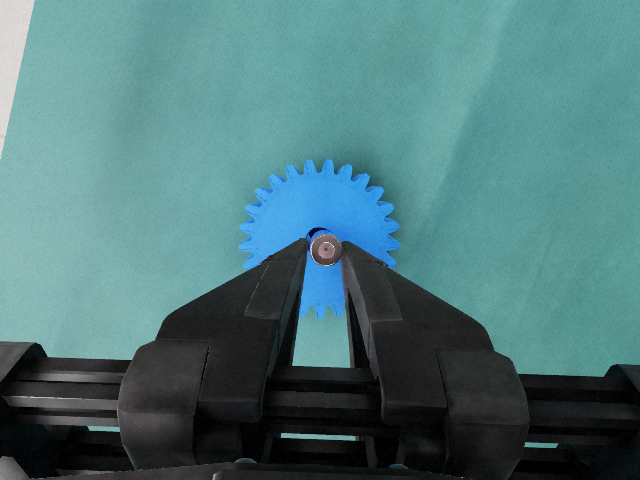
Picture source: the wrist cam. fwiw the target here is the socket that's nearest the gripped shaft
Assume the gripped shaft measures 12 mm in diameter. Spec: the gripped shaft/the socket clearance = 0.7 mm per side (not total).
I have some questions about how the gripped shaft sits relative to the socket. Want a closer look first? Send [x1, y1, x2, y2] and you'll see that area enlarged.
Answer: [260, 170, 360, 270]
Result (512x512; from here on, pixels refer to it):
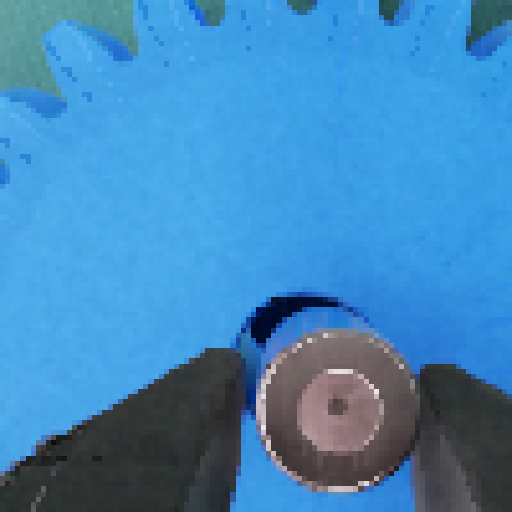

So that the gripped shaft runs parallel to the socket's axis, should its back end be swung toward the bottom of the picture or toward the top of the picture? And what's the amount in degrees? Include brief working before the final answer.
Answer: Leading end at (323, 369)
50 mm back along its center line: (339, 411)
If it were straight, that would be at (337, 475)
The difference has a component of 63.2 px toward the top of the picture
At about 13.8 px/mm, that's 63.2 / 13.8 = 4.6 mm
Its back end leans asin(4.6 / 50) = 5° that way, so its leading end points toward the bottom of the picture
So: down, 5°

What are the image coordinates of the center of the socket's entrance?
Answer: (305, 365)

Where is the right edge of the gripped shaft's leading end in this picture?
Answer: (386, 369)

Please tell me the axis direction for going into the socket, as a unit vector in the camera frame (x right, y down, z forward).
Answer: [-0.01, -0.15, 0.99]

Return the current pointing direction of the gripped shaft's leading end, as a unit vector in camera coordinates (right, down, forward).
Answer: [-0.01, -0.05, 1.00]

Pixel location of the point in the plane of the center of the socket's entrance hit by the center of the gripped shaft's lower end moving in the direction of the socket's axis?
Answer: (322, 363)
